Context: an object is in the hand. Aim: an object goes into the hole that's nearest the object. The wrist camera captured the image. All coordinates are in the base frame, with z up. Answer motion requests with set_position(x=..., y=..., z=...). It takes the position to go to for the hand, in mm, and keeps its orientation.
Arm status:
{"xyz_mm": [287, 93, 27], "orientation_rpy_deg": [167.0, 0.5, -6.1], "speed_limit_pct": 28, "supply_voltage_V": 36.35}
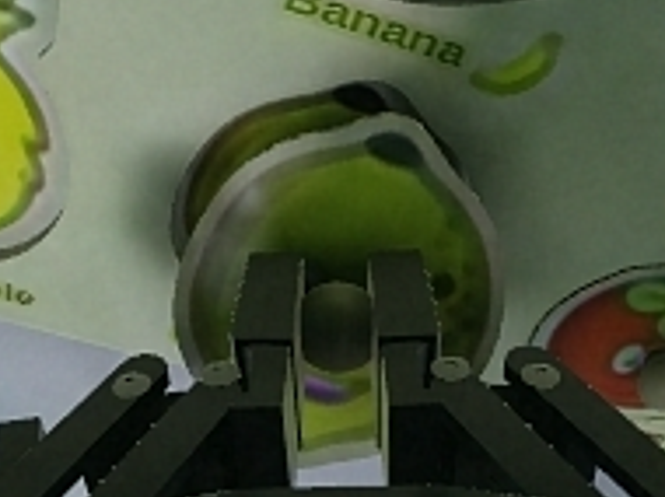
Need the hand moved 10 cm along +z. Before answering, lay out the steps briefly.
Now at [287, 93, 27]
Move by [0, 0, 100]
x: 287 + 0 = 287
y: 93 + 0 = 93
z: 27 + 100 = 127
Final answer: set_position(x=287, y=93, z=127)

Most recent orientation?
[167.0, 0.5, -6.1]
